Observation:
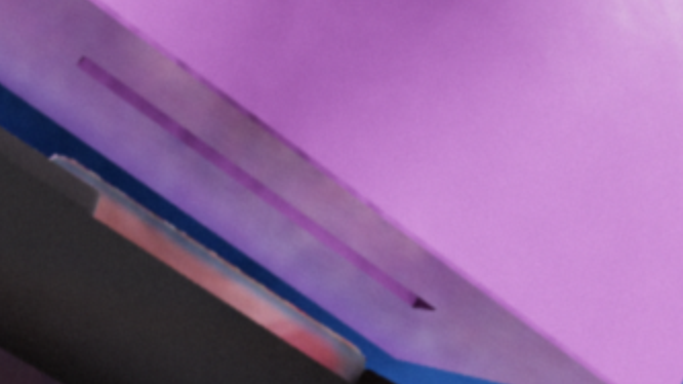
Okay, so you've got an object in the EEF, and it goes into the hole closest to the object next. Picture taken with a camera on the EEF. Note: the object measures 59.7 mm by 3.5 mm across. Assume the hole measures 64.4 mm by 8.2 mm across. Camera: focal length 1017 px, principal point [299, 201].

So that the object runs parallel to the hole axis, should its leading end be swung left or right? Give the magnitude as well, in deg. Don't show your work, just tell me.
Right, 1 deg

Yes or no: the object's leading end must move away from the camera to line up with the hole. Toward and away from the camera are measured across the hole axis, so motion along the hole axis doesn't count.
No

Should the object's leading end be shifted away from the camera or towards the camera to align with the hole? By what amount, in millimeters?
Towards, 8 mm

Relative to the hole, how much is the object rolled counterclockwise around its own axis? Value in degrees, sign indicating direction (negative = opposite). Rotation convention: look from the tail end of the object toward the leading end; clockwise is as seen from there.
-2
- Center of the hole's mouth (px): [262, 192]
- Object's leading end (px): [220, 258]
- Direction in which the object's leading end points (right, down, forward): [0.50, -0.84, 0.22]

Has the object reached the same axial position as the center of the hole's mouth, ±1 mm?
No
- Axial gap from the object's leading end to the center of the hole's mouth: 11 mm
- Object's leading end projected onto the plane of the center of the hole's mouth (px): [256, 201]
